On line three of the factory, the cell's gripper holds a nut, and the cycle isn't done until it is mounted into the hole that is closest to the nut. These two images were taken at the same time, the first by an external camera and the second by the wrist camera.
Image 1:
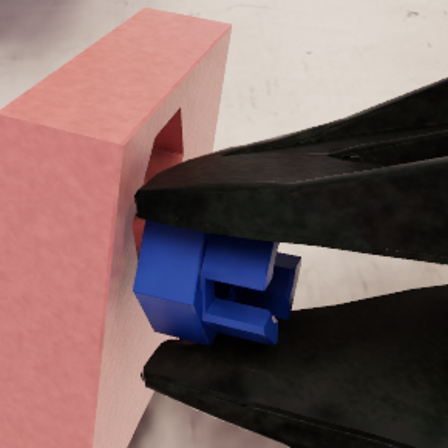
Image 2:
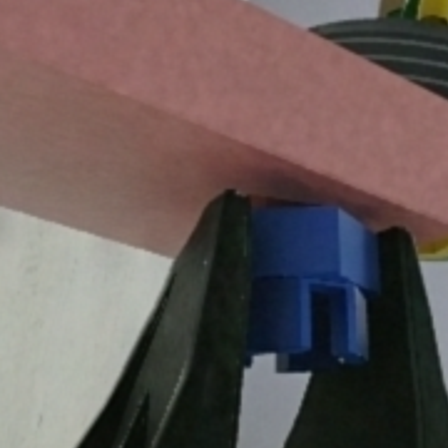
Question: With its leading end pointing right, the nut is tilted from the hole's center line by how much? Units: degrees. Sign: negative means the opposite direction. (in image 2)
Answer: -10.5

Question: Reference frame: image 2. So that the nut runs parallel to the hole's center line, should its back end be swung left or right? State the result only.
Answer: Left

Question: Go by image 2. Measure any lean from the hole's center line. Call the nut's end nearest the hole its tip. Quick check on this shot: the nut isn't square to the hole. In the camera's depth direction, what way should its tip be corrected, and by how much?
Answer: Toward the camera, 1.7°

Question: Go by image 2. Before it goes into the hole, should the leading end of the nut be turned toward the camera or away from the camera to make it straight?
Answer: toward

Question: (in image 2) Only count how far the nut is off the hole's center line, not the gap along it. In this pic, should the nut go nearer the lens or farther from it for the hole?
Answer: Farther

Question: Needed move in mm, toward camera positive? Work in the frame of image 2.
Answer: -14 mm

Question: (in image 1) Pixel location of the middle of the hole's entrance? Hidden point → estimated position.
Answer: x=160, y=186

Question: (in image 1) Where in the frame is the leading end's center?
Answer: x=168, y=248

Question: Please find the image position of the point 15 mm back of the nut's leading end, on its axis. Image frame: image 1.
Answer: x=239, y=263

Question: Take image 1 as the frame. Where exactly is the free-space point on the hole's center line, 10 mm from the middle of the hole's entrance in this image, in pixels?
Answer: x=205, y=198

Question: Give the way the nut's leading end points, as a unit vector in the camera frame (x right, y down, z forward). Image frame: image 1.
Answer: [-0.90, -0.12, 0.43]

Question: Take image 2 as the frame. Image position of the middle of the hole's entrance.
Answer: x=294, y=228

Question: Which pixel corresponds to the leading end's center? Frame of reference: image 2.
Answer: x=289, y=235

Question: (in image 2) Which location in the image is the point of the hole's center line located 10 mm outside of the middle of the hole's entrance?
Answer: x=286, y=273

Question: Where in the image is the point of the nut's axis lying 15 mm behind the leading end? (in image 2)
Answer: x=290, y=313

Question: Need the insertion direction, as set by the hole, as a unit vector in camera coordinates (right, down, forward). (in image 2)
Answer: [0.17, -0.93, 0.31]

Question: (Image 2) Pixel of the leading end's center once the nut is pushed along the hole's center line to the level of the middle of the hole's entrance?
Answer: x=295, y=204

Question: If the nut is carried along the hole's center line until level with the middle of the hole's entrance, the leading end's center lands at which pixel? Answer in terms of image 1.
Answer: x=138, y=240
